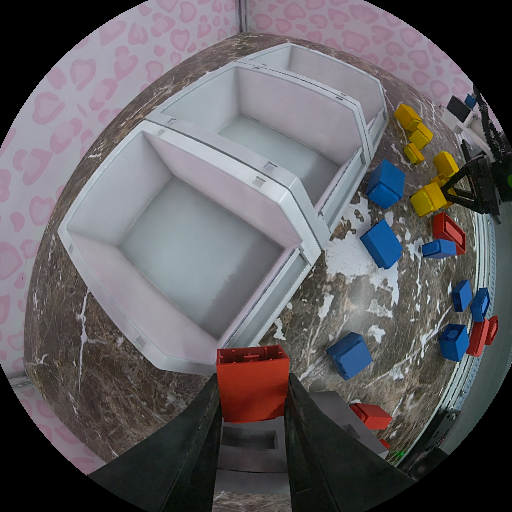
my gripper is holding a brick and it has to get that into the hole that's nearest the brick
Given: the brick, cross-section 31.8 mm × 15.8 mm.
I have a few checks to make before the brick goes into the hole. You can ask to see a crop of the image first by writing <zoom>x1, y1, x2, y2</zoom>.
<zoom>150, 320, 340, 510</zoom>
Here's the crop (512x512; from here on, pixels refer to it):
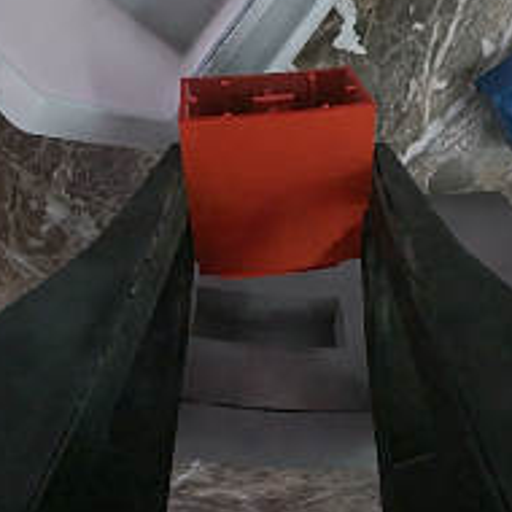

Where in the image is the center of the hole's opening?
[267, 318]

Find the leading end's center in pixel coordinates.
[278, 258]

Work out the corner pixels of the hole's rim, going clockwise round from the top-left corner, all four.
[196, 285], [340, 297], [347, 347], [183, 334]

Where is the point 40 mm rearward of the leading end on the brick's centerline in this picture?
[273, 107]

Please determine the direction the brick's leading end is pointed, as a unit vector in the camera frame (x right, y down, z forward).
[0.01, 1.00, 0.00]

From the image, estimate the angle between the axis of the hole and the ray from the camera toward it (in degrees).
46°

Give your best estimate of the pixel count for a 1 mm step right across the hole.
4.3

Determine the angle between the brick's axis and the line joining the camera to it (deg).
42°

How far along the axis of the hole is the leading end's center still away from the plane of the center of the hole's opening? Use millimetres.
24.8 mm

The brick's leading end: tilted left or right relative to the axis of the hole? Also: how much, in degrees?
right, 6°

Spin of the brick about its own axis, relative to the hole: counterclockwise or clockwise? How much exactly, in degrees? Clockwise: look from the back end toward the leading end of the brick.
counterclockwise, 10°

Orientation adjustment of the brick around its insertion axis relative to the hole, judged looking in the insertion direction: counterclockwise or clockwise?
clockwise

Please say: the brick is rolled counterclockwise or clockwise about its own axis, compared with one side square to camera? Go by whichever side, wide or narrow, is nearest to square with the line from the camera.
counterclockwise

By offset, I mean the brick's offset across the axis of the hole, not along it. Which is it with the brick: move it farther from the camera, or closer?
Move it farther from the camera, 5.7 mm.

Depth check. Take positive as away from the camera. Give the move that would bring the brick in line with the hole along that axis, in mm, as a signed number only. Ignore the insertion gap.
+5.7

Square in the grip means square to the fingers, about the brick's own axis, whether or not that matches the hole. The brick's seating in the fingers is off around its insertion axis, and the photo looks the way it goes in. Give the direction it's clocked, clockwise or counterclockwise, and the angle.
counterclockwise, 10°

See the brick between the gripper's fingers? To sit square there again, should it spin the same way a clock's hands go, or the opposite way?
It should spin the same way as a clock's hands, by 10°.

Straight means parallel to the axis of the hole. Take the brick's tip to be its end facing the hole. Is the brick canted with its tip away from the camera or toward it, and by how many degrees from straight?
Tip away from the camera, 11°

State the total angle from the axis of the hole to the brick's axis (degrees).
12°
